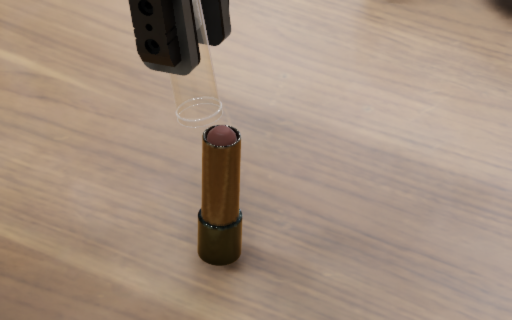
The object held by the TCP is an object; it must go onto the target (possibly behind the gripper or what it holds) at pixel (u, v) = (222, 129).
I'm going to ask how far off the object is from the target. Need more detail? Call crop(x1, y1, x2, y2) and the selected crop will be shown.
crop(150, 50, 250, 150)
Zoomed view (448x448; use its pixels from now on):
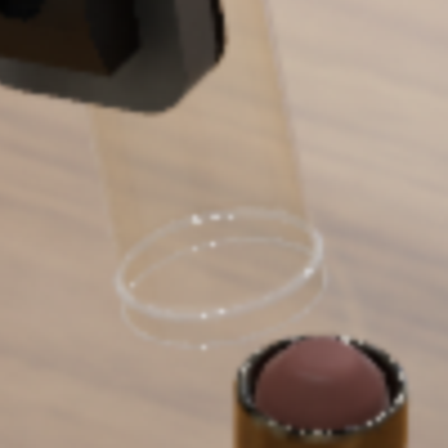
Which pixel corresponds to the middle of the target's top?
(322, 355)
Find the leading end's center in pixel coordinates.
(225, 294)
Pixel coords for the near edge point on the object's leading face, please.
(221, 347)
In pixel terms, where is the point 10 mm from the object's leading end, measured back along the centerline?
(204, 193)
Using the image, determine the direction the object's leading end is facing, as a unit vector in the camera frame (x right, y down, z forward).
[0.16, 0.84, 0.51]
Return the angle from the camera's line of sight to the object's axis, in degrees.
61
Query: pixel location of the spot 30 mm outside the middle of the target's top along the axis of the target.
(328, 64)
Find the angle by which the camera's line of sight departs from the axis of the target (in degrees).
54
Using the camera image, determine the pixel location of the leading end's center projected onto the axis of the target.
(323, 326)
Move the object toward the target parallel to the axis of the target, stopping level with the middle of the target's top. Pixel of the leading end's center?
(224, 322)
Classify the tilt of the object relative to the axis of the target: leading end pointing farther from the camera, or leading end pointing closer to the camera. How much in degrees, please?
6° closer
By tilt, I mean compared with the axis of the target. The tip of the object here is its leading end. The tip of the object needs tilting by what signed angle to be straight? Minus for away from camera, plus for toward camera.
-6°
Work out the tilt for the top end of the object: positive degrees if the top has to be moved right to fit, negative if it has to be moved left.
+11°
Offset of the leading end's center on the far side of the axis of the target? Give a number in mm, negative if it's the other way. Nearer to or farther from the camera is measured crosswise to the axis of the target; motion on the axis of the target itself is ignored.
5
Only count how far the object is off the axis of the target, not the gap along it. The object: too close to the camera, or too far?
Too far
